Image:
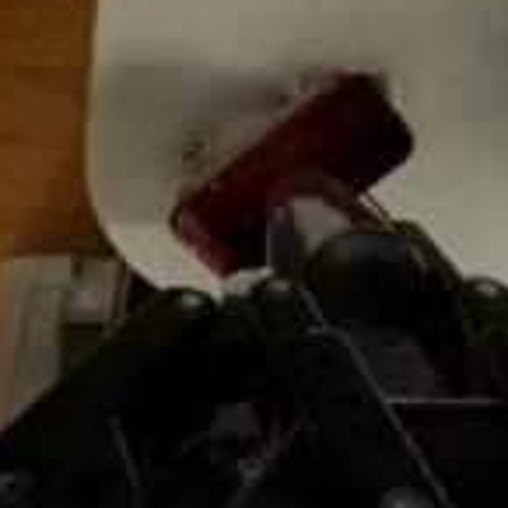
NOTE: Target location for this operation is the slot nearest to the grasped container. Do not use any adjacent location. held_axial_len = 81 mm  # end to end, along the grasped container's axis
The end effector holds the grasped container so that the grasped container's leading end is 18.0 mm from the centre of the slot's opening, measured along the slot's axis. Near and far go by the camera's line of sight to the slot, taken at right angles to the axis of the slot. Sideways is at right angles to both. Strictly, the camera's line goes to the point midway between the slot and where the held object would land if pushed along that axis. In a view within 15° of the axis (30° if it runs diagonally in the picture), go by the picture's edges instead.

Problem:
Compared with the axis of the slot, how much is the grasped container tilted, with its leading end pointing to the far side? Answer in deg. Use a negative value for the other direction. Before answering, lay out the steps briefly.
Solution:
Leading end at [305, 209]
50 mm back along its center line: [335, 250]
If it were straight, that would be at [353, 299]
The difference has a component of 44.3 px to the near side
At about 2.57 px/mm, that's 44.3 / 2.57 = 17.2 mm
Its back end leans asin(17.2 / 50) = 20° that way, so its leading end points to the far side
Final answer: 20
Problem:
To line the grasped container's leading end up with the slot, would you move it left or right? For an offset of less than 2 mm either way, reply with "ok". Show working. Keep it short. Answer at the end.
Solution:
Leading end at [305, 209], slot at [293, 184]
Gap along the axis ≈ 18.0 mm
Pushed straight in, it lands at [293, 184]
Its miss has a component of 0.4 px left
Scale that way ≈ 2.49 px/mm
Offset = 0.4 / 2.49 = 0.2 mm
Final answer: ok
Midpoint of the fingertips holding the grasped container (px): [339, 249]
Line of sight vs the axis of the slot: 34°
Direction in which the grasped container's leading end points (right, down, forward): [-0.06, -0.09, 0.99]
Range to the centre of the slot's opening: 23.8 cm
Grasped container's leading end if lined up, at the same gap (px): [306, 208]
